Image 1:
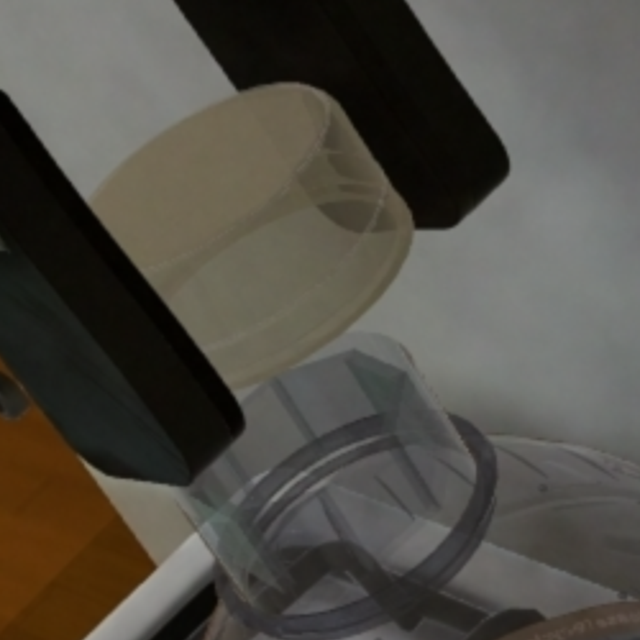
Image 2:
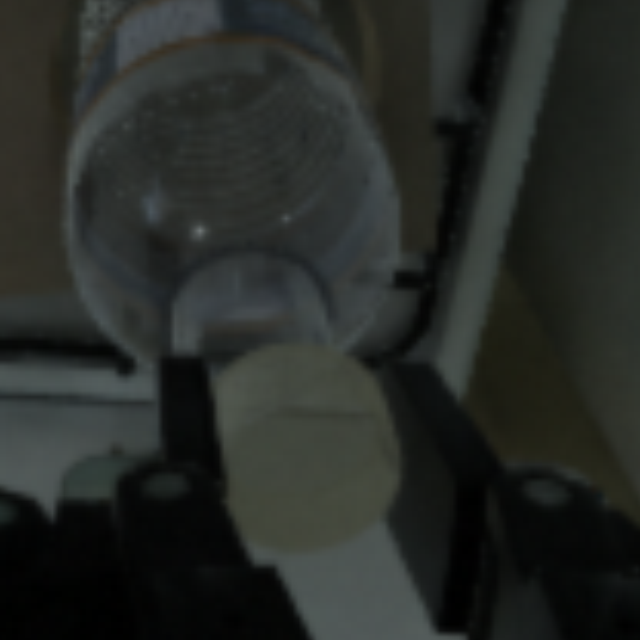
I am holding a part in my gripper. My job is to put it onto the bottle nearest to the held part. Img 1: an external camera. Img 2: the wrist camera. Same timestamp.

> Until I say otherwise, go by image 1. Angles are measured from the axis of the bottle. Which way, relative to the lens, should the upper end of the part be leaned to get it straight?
Toward the lens

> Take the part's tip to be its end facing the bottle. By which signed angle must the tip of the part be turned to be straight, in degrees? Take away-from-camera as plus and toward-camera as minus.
+2°

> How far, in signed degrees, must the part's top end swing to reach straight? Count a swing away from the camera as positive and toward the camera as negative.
-2°

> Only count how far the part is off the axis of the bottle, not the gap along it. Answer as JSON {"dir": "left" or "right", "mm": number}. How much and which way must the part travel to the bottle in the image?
{"dir": "left", "mm": 5}

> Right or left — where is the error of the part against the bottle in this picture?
Right
